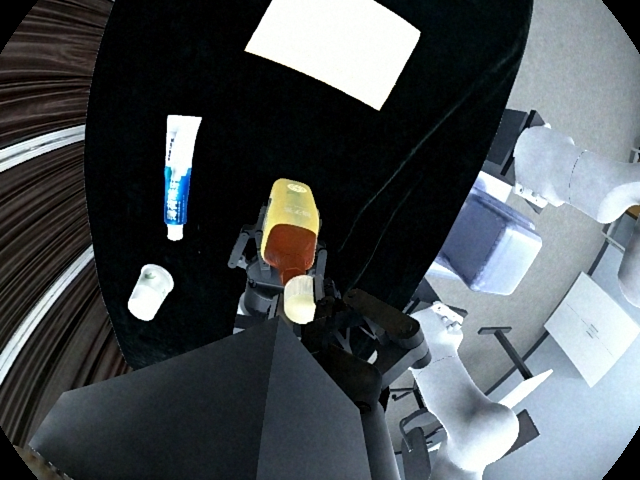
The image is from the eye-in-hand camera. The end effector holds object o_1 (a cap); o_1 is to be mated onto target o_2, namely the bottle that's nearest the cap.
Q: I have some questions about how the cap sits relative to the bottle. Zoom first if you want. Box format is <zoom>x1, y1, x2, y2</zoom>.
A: <zoom>250, 240, 350, 340</zoom>
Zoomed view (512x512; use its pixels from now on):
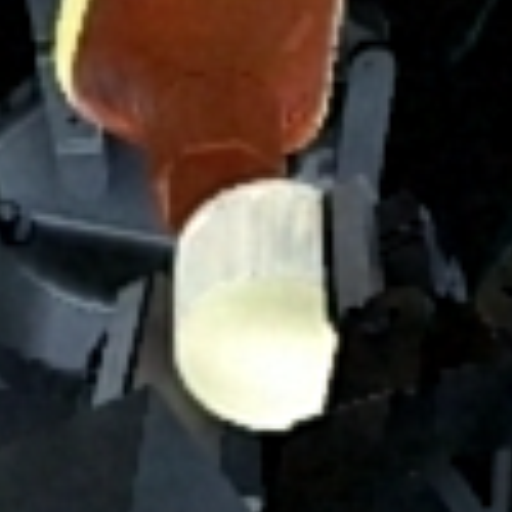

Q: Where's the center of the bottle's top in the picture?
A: (221, 197)

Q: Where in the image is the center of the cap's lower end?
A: (275, 258)

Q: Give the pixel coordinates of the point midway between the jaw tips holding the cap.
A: (272, 300)

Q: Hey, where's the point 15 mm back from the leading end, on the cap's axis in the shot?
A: (277, 315)

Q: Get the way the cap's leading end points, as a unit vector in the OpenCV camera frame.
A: [-0.07, -0.40, 0.91]

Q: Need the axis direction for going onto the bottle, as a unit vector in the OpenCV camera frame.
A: [-0.13, -0.49, 0.86]

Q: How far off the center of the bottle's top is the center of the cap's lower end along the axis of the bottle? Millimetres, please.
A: 17.0 mm

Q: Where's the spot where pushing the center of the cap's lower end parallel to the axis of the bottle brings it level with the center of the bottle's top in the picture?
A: (268, 193)

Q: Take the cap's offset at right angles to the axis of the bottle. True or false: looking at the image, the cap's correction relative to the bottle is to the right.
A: False

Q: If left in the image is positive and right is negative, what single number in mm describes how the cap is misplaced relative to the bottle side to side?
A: -7.9 mm

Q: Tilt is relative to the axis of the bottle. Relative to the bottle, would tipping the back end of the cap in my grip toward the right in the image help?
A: Yes

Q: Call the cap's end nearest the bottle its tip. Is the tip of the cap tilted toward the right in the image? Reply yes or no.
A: yes

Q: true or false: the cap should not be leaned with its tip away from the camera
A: true

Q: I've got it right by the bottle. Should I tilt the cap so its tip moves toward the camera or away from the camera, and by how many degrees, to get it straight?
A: Tip toward the camera, 6°
